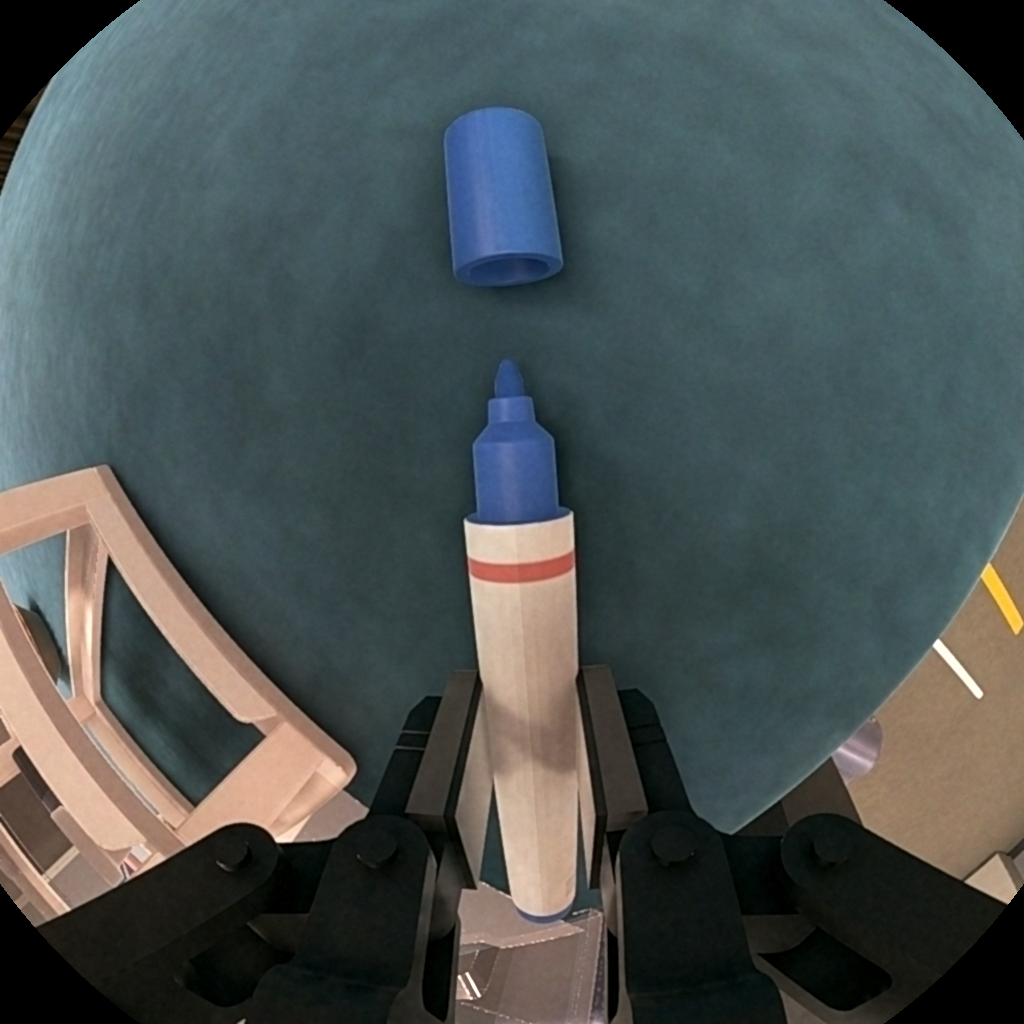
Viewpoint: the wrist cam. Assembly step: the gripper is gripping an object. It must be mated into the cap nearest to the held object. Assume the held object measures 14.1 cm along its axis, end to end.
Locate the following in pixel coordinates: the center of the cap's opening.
[508, 271]
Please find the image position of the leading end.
[507, 359]
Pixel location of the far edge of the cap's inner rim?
[509, 282]
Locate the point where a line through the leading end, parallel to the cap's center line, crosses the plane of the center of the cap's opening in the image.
[497, 266]
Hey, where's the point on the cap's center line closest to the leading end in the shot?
[517, 360]
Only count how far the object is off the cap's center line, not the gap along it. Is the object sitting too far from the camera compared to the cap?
No
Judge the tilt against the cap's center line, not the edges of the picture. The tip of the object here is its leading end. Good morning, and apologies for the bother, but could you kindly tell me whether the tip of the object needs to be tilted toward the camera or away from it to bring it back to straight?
Toward
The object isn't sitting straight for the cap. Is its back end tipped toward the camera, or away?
Toward
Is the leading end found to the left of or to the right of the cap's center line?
Left
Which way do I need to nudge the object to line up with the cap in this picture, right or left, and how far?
Right, 1.8 mm
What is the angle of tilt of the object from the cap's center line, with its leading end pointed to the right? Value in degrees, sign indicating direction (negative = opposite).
1
